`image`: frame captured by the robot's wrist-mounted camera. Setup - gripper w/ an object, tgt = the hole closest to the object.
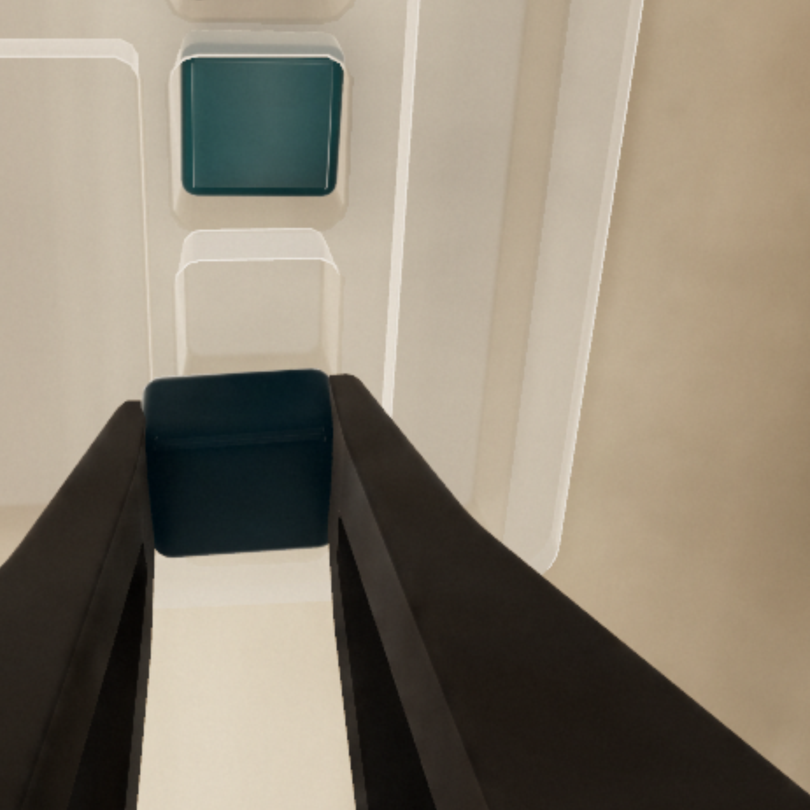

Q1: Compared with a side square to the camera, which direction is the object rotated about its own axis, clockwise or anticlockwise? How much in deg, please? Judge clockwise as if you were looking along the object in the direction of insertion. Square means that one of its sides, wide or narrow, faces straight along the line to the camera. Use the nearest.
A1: 0°

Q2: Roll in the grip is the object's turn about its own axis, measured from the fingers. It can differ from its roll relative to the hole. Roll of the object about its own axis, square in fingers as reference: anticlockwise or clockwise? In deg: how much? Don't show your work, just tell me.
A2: 1° anticlockwise

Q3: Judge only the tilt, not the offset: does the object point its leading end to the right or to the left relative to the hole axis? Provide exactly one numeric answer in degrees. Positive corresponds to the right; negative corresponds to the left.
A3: 1

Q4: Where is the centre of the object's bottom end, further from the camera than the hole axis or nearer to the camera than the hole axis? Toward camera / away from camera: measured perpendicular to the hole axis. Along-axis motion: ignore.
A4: Nearer

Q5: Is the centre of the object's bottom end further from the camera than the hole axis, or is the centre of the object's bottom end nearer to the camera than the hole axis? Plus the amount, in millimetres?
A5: 3 mm nearer

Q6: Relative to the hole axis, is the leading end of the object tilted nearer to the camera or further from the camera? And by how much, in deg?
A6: 11° nearer

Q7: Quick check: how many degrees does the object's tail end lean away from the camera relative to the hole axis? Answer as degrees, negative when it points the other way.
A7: 11

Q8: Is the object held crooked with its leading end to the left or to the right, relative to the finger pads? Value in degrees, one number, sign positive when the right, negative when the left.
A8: -1

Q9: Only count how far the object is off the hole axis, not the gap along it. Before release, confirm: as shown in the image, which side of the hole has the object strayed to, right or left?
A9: Left

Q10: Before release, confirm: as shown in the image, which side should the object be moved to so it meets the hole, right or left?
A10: Right

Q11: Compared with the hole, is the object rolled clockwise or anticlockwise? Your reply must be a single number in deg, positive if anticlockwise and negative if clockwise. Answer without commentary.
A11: 3

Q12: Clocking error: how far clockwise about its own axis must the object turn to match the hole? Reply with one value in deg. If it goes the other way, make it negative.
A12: 3

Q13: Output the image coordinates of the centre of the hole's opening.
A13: (258, 337)

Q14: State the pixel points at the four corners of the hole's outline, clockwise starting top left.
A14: (173, 262), (343, 259), (336, 406), (177, 411)

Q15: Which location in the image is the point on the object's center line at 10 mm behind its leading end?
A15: (243, 501)

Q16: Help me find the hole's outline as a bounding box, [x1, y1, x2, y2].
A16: [173, 259, 343, 411]

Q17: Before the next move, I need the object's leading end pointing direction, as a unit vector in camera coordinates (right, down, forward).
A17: [-0.08, -0.57, 0.82]

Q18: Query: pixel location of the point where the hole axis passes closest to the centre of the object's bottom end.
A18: (268, 447)

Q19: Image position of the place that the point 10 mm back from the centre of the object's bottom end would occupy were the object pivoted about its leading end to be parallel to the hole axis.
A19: (243, 487)

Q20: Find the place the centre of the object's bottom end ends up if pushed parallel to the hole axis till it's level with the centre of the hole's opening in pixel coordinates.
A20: (234, 321)
